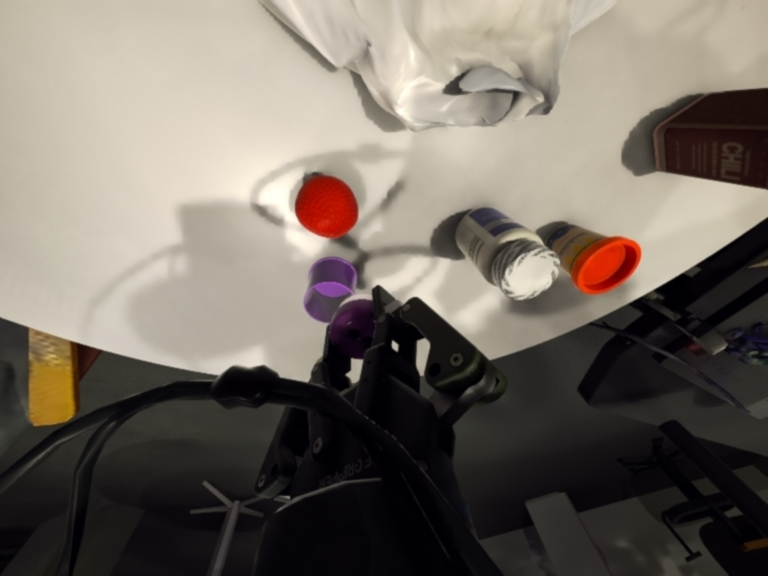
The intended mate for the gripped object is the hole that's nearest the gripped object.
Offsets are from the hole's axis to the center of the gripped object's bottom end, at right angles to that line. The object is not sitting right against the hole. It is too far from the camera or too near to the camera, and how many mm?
Too near to the camera, by 3.4 mm.
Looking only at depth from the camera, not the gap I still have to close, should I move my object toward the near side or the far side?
Toward the far side.
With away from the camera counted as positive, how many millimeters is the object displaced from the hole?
-3.4 mm
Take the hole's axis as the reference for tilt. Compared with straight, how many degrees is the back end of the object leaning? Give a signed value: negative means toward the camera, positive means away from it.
-4°
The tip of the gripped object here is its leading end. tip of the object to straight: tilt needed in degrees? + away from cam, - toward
-4°
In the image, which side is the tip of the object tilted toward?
Right
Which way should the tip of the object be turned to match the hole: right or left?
Left
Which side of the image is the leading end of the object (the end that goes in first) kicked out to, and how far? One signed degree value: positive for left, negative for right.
-4°
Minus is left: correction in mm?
-26.5 mm
